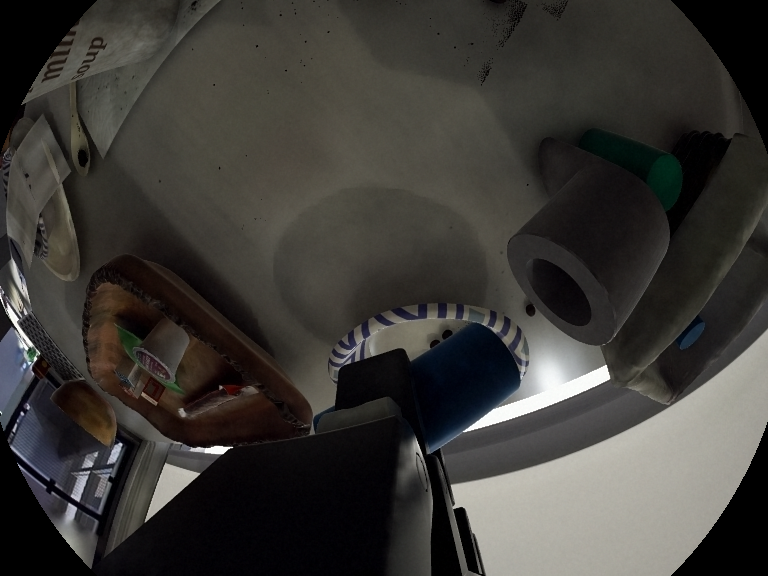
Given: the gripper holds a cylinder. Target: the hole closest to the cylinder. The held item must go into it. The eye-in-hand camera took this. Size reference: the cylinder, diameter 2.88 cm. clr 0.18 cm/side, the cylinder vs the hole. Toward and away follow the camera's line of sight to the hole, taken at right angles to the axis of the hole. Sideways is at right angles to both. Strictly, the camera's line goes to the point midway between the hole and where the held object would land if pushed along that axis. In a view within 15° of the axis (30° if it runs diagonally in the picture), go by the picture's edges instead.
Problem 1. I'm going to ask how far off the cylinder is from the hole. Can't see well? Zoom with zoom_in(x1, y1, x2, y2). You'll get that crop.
zoom_in(390, 210, 620, 440)
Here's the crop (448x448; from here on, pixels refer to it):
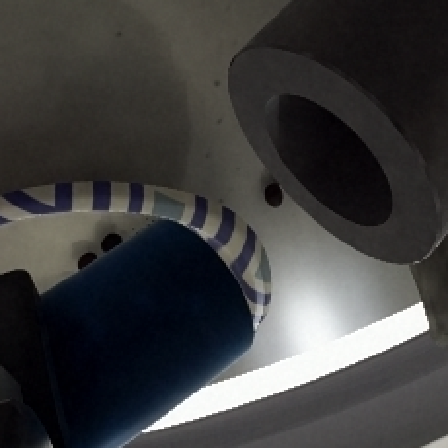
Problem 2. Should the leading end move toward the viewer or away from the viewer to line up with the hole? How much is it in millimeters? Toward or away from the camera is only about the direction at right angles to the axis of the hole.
0.3 mm away
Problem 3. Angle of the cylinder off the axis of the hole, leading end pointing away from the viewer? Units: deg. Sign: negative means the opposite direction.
15
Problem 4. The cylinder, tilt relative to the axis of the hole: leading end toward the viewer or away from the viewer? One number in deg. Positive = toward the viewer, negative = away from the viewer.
-15
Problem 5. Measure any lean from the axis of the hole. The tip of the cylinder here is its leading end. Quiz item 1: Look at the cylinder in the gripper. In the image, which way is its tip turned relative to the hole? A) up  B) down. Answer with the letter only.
B
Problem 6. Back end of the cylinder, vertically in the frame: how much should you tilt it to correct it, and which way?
5°, down
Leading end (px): (199, 287)
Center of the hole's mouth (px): (325, 163)
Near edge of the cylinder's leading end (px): (227, 263)
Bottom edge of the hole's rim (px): (382, 223)
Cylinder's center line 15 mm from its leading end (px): (132, 336)
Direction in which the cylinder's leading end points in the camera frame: [0.86, -0.47, 0.20]
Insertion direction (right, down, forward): [0.76, -0.65, 0.01]
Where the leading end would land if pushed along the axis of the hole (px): (324, 160)
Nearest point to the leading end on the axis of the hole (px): (201, 289)
